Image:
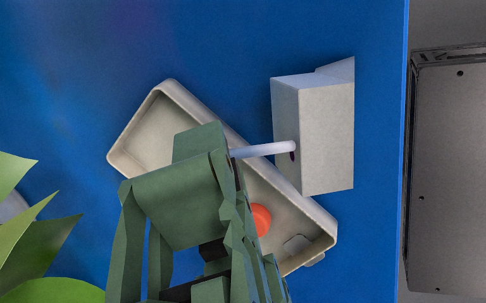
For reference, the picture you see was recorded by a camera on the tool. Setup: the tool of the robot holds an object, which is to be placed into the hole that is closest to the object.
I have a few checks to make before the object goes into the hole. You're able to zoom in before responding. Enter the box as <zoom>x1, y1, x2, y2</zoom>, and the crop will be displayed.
<zoom>220, 90, 320, 190</zoom>
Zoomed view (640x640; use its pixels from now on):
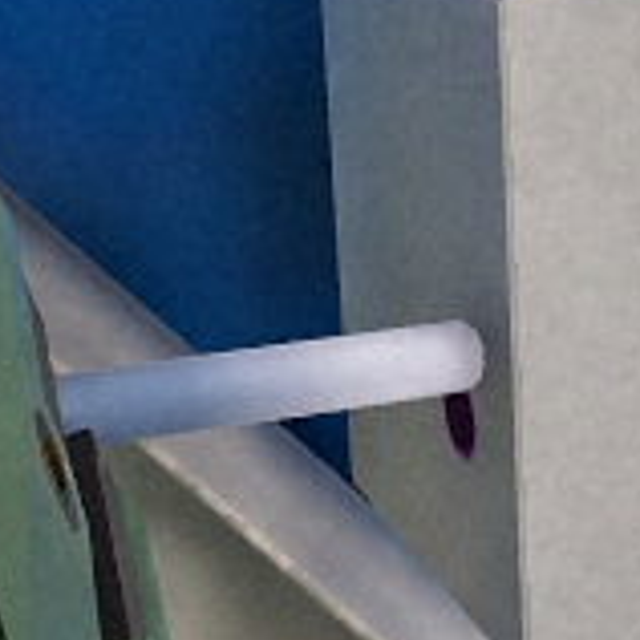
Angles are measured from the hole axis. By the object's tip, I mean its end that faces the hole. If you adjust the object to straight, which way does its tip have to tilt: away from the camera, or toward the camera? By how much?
Toward the camera, 11.7 degrees
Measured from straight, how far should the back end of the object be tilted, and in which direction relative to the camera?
11.7°, away from the camera
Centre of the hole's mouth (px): (459, 413)
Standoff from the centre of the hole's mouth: 1.0 mm
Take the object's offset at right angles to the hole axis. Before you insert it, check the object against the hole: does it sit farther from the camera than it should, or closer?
Closer
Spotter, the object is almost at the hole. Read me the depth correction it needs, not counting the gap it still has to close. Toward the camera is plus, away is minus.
-9.5 mm
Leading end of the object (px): (471, 354)
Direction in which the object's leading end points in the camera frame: [0.92, -0.12, 0.36]
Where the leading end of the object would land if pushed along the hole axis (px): (483, 352)
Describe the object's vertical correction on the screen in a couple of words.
Move it down
